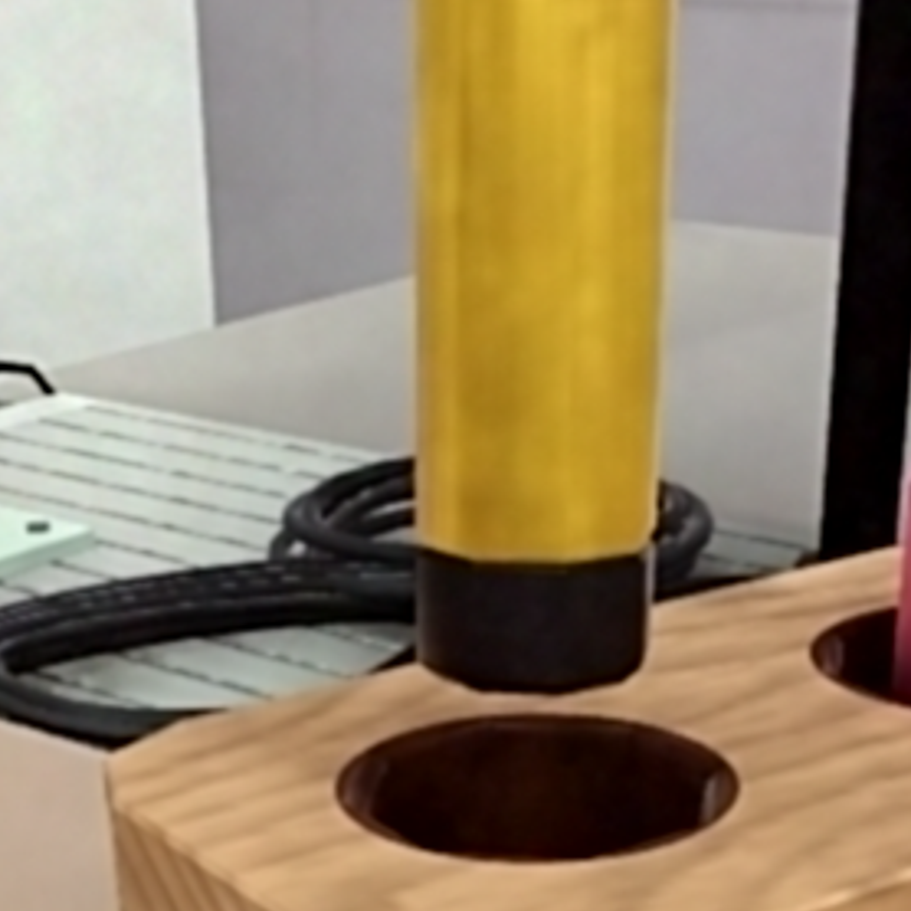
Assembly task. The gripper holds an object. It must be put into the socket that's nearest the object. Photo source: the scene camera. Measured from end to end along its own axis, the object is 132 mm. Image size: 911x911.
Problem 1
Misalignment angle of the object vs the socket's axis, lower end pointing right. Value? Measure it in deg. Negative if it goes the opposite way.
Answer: -1

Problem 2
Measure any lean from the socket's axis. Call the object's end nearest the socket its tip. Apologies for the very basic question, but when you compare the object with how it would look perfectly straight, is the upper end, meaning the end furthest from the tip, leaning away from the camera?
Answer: Yes

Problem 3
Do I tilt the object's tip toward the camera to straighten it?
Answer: No.

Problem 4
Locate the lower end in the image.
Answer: (533, 670)

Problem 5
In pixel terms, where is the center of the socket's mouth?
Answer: (536, 783)

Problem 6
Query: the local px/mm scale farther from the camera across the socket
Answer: 6.2

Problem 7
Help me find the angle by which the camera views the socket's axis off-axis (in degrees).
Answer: 68°

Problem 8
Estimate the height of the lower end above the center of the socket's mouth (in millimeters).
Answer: 7.0 mm

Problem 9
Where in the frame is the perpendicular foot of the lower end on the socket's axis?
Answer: (537, 670)

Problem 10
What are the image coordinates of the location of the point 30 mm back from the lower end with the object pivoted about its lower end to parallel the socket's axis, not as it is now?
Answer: (537, 109)

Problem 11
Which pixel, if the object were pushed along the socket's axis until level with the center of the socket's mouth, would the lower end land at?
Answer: (532, 784)

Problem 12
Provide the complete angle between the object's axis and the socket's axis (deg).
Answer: 5°
